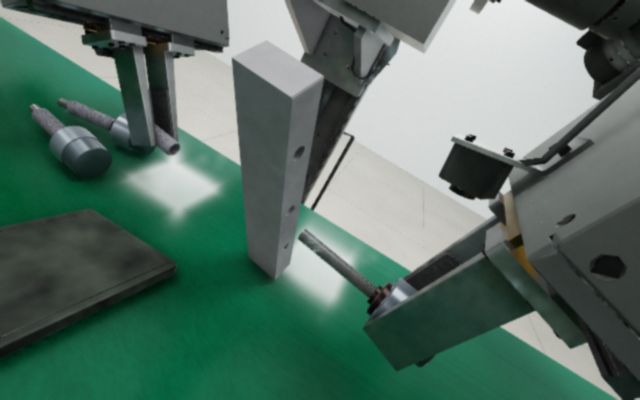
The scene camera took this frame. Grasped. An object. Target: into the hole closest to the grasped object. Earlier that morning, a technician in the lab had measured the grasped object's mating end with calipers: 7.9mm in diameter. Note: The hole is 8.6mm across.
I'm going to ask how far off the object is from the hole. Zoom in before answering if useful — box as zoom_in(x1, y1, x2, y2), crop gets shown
zoom_in(250, 180, 360, 290)
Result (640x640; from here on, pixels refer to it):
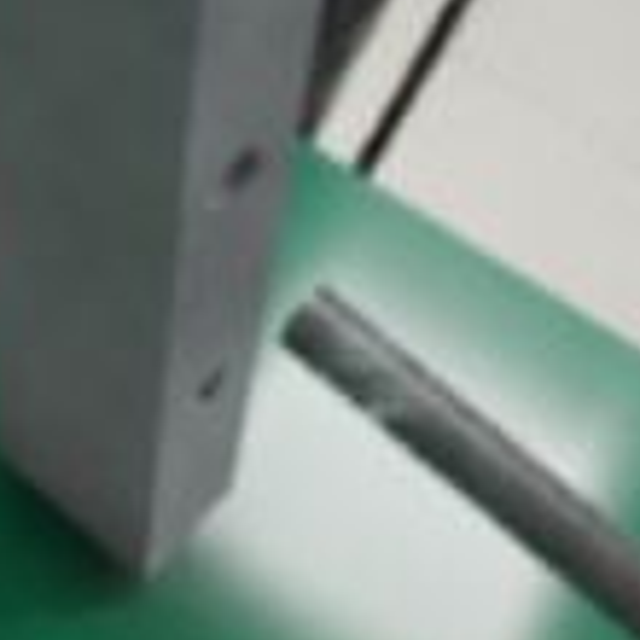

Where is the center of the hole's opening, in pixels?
[237, 176]

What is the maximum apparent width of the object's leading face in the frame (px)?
79

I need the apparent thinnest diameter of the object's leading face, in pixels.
19

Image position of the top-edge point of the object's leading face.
[328, 284]

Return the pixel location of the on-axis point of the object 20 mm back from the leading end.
[454, 440]

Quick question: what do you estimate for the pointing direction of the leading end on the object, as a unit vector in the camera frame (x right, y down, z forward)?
[-0.76, -0.59, 0.27]

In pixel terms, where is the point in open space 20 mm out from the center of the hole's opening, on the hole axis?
[384, 292]

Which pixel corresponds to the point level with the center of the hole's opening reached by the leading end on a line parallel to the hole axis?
[194, 227]

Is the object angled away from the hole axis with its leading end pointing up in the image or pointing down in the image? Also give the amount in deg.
1 degree up
